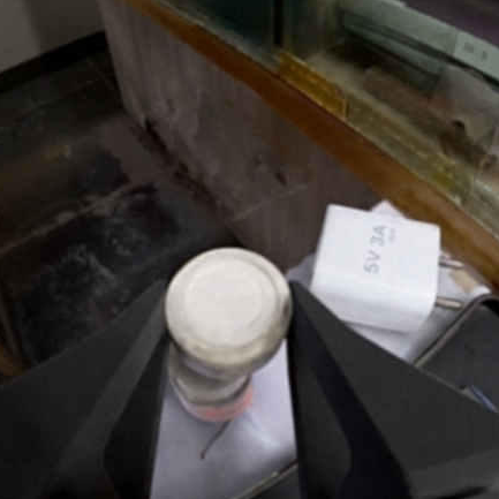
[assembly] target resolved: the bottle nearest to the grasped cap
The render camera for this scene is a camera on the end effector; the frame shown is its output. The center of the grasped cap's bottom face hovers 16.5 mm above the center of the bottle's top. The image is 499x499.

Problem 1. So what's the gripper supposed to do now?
Swing the grasped cap's tail end 3° to the left, pivoting on its lower end. Shift the grasped cap 7.0 mm to the left. Then slide it straight on.
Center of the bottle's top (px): [209, 352]
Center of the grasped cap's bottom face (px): [228, 322]
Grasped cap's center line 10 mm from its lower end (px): [228, 307]
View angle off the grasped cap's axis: 23°
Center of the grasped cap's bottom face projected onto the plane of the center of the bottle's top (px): [231, 343]
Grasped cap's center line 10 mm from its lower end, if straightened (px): [225, 306]
